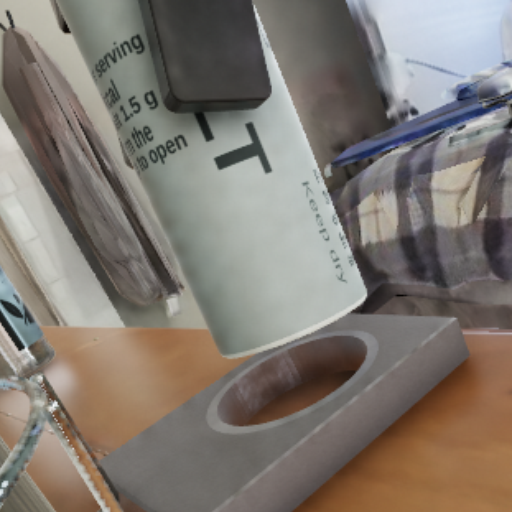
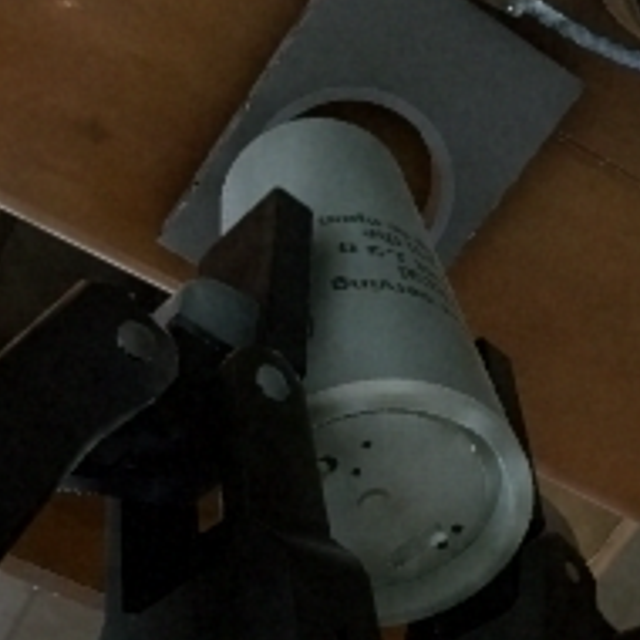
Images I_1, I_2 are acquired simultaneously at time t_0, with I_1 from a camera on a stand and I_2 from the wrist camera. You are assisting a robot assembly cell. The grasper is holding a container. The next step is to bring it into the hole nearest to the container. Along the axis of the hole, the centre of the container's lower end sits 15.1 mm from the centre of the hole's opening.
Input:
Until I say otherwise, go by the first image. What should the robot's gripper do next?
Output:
Tilt the container's rear end 2° left and 9° to the near side, pivoting on its leading end. Shift the container 6.8 mm left and 6.6 mm to the far side. Then slide it straight in.
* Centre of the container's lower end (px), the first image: (295, 325)
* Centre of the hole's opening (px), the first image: (291, 377)
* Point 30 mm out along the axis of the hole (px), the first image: (244, 280)
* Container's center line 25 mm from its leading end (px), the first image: (255, 234)
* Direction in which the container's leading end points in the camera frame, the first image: [0.37, 0.90, 0.23]
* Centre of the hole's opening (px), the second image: (348, 191)
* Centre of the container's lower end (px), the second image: (313, 201)
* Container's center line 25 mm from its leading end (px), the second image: (325, 256)
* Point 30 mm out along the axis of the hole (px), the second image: (361, 233)
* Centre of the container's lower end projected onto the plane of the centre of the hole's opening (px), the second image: (310, 182)
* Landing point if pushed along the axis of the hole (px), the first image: (318, 374)
